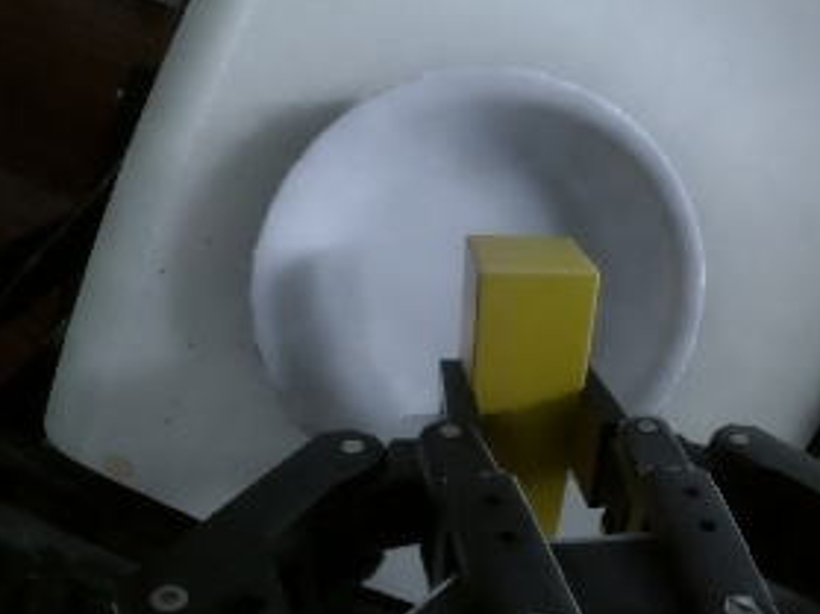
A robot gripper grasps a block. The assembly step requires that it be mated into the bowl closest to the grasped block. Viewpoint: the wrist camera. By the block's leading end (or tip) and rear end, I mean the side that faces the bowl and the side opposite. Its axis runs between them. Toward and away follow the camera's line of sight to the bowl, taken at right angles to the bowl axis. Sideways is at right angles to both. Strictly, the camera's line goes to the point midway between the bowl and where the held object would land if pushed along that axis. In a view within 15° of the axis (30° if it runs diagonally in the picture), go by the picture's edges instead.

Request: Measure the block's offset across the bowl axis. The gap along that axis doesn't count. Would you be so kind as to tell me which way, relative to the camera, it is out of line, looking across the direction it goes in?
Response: Away from the camera
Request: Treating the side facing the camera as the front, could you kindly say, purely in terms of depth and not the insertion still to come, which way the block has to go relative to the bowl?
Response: Toward the front
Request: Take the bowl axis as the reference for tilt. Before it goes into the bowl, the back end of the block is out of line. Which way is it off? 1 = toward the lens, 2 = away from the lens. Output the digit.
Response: 2
